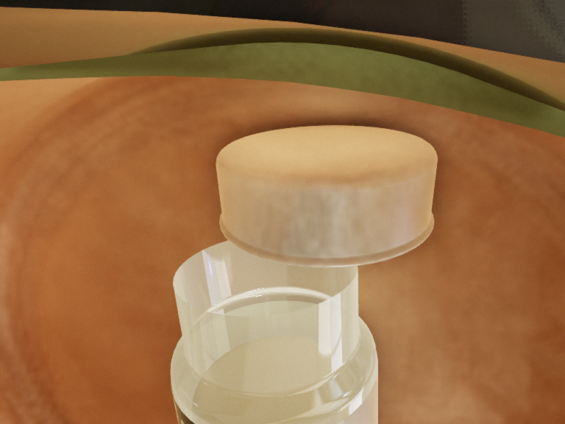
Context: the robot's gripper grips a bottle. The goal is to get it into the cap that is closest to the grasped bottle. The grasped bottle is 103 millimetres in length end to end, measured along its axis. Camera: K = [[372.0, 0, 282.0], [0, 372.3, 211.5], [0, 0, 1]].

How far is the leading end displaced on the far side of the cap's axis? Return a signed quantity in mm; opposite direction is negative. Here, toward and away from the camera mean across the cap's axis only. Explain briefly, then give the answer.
Leading end at (265, 265), cap at (323, 212)
Gap along the axis ≈ 9.2 mm
Pushed straight in, it lands at (262, 223)
Its miss has a component of 8.0 px nearer to the camera
Scale that way ≈ 2.15 px/mm
Offset = 8.0 / 2.15 = 3.7 mm
=> -3.7
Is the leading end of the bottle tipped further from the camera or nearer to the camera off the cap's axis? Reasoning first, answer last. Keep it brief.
Leading end at (265, 265)
30 mm back along its center line: (277, 387)
If it were straight, that would be at (274, 376)
The difference has a component of 11.9 px nearer to the camera
At about 3.62 px/mm, that's 11.9 / 3.62 = 3.3 mm
Its tail end leans asin(3.3 / 30) = 6° that way, so its leading end points further from the camera
=> Further
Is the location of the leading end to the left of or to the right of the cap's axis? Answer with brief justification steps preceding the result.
Leading end at (265, 265), cap at (323, 212)
Gap along the axis ≈ 9.2 mm
Pushed straight in, it lands at (262, 223)
Its miss has a component of 61.2 px to the left
Scale that way ≈ 5.18 px/mm
Offset = 61.2 / 5.18 = 11.8 mm
=> Left
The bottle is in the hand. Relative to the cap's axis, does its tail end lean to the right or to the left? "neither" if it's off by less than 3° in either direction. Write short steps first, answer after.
Leading end at (265, 265)
30 mm back along its center line: (277, 387)
If it were straight, that would be at (274, 376)
The difference has a component of 3.5 px to the right
At about 4.4 px/mm, that's 3.5 / 4.4 = 0.8 mm
Its tail end leans asin(0.8 / 30) = 2° that way, so its leading end points to the left
=> neither
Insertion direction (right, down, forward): [-0.05, -0.92, -0.40]
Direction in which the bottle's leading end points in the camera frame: [-0.07, -0.95, -0.30]
